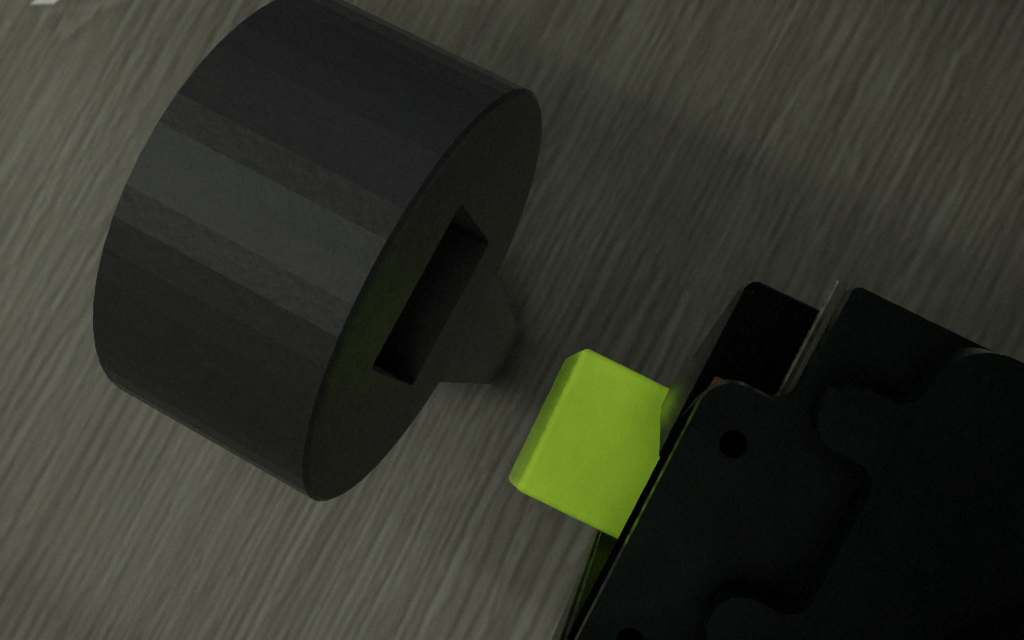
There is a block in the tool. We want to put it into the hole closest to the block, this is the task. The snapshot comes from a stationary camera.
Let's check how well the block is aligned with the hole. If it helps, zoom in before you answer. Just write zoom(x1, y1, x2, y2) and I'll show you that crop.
zoom(240, 120, 760, 640)
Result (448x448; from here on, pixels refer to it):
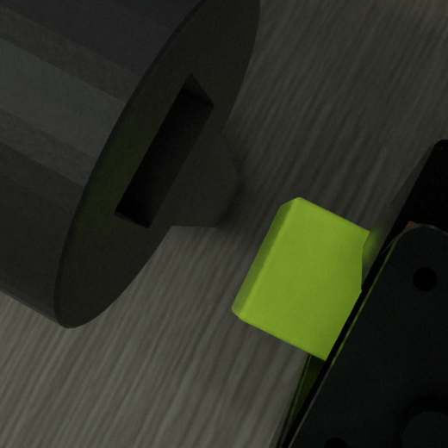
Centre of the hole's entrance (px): [167, 155]
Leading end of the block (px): [261, 256]
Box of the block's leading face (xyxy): [229, 194, 297, 318]
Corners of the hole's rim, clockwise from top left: [190, 71], [214, 105], [148, 228], [112, 215]
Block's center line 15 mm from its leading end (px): [332, 290]
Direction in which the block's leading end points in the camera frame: [-0.90, -0.44, -0.02]
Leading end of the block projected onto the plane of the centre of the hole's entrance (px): [148, 195]
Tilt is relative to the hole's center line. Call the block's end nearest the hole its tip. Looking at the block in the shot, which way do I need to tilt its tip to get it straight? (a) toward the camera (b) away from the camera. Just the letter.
b
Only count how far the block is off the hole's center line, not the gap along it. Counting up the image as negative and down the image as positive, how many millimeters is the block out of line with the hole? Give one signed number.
+8.6 mm
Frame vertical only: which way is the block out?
Toward the bottom
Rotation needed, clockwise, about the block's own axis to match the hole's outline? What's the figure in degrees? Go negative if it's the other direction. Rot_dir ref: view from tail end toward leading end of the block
-2
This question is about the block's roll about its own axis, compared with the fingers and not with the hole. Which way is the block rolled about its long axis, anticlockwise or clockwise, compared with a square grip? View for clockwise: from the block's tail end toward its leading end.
Clockwise
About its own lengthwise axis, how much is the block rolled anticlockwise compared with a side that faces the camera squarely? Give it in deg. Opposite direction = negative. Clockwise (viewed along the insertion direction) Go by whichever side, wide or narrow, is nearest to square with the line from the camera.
-2
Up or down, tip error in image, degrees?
Down 2°
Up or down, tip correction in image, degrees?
Up 2°
